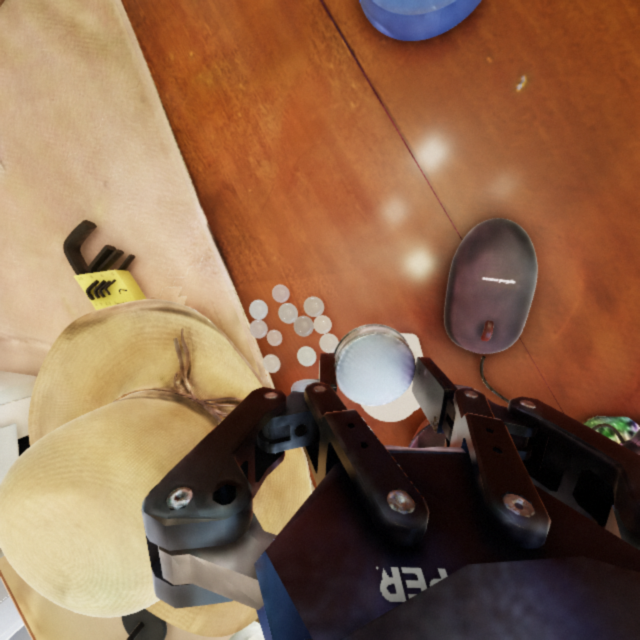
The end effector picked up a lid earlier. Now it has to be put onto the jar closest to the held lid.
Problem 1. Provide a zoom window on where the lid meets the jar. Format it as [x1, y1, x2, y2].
[260, 260, 470, 470]
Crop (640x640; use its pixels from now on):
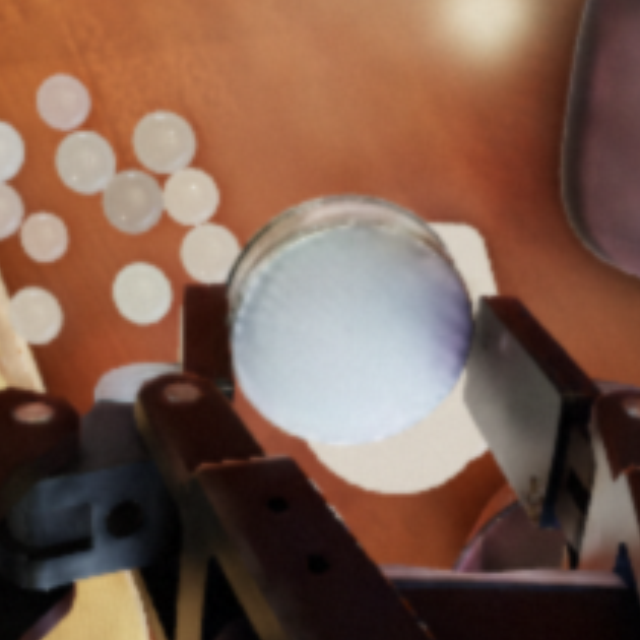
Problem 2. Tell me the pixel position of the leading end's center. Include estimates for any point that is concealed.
(340, 309)
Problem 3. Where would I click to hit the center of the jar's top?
(389, 399)
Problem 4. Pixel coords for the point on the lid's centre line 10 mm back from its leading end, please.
(350, 334)
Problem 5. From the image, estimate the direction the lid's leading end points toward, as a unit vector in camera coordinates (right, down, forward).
[-0.02, -0.31, 0.95]
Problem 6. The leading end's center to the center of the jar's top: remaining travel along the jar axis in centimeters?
1.36 cm
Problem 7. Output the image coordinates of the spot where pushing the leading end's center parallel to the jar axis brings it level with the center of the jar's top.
(347, 292)
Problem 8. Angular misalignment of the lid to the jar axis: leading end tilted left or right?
left
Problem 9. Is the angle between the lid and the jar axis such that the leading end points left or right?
left
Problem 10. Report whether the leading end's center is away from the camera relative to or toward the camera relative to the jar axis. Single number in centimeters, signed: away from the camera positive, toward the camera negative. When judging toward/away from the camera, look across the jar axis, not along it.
-1.86
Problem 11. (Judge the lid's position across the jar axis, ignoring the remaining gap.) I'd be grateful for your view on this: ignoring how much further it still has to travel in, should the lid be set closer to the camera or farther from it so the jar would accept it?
farther
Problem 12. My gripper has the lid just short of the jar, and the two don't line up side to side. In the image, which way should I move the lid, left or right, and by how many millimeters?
Right, 12.7 mm
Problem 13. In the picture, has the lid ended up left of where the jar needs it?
Yes
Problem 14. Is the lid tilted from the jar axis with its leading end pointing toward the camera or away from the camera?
toward
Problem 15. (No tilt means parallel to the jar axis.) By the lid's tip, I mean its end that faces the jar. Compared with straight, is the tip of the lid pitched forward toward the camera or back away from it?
The tip is pitched forward toward the camera.
